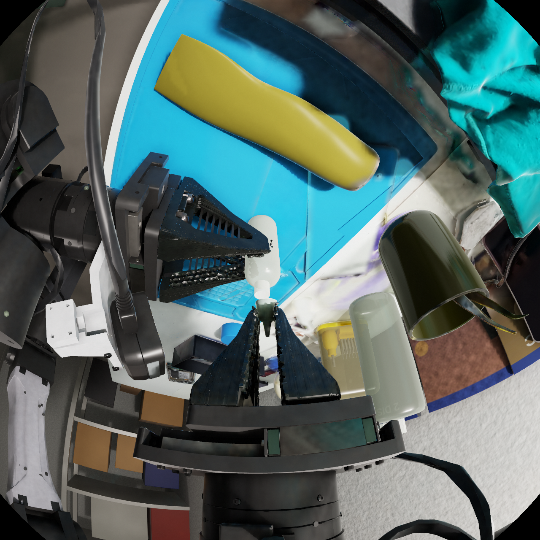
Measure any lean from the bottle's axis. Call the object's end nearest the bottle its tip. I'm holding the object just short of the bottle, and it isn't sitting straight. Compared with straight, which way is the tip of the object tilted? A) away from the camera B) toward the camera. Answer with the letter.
B
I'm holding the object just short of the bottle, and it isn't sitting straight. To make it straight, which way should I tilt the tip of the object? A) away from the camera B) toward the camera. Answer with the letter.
A
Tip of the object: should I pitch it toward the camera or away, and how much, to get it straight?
Away, 14°
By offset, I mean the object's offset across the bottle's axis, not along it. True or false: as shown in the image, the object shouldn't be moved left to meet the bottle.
False
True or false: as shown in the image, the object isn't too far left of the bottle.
True
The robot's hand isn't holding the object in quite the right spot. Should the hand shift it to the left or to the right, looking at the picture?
It should shift it to the left.
